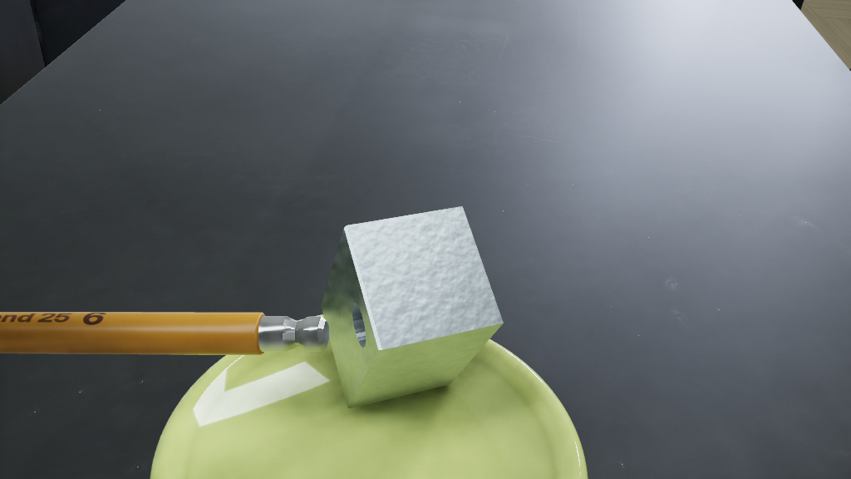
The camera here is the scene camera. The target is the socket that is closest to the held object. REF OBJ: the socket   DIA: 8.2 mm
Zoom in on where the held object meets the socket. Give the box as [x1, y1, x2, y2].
[160, 249, 390, 479]
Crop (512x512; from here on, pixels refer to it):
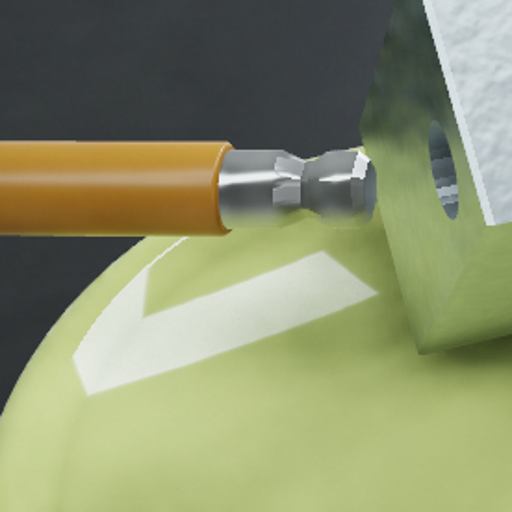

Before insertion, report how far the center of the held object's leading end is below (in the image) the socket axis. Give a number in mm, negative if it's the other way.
0

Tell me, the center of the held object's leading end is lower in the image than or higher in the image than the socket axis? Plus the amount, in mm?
0 mm

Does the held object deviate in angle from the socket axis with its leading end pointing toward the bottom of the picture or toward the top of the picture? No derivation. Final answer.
down

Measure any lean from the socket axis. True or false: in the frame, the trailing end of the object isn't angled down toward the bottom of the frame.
True

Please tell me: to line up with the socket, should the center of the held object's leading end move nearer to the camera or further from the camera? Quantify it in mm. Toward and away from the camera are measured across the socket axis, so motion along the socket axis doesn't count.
0 mm

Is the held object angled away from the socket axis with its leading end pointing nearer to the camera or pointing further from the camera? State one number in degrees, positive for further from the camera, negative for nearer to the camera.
-23

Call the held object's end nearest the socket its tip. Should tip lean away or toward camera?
away

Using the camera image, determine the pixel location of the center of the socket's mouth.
[443, 170]

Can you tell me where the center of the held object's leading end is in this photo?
[371, 189]

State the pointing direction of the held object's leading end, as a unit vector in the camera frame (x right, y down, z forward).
[1.00, 0.00, -0.09]

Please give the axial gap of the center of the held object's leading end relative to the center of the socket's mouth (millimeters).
6 mm

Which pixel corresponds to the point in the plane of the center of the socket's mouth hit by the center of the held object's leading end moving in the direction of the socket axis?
[443, 175]

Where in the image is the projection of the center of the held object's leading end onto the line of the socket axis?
[371, 184]
